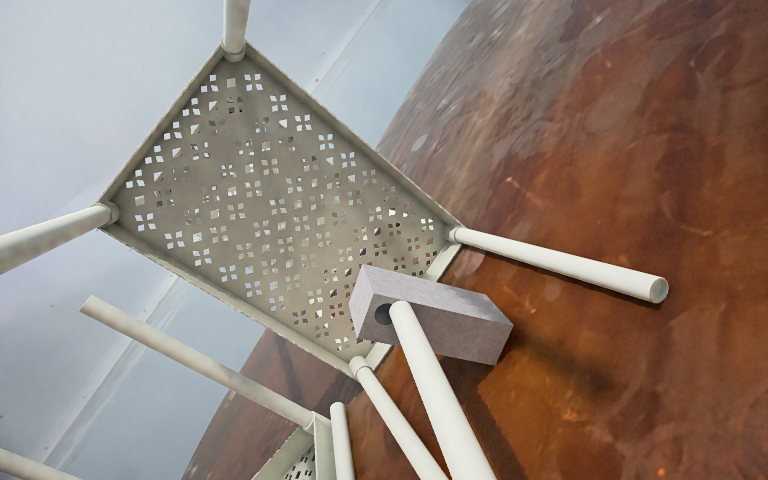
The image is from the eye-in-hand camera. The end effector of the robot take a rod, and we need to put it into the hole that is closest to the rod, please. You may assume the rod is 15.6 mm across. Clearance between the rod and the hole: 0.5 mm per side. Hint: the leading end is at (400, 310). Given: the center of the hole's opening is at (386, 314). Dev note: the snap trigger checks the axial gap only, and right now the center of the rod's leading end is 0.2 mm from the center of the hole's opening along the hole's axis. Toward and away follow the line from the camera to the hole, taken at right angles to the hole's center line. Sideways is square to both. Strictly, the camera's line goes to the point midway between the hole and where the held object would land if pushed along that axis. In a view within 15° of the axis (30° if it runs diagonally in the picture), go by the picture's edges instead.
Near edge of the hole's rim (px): (382, 304)
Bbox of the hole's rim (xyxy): [374, 303, 398, 325]
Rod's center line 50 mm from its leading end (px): (418, 351)
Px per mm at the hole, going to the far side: 1.3
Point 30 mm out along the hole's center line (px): (395, 337)
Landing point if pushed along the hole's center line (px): (400, 310)

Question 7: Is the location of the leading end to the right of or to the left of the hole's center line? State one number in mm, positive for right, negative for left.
9.7

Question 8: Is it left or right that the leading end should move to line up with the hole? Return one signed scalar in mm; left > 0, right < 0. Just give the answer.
9.7

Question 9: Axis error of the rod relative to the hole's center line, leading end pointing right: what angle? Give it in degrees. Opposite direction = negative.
1

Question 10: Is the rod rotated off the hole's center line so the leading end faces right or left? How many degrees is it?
Right, 1°

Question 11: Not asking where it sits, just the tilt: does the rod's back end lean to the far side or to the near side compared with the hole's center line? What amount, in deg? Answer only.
Near side, 1°

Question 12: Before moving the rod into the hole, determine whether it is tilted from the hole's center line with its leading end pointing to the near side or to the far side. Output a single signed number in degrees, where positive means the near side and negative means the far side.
-1
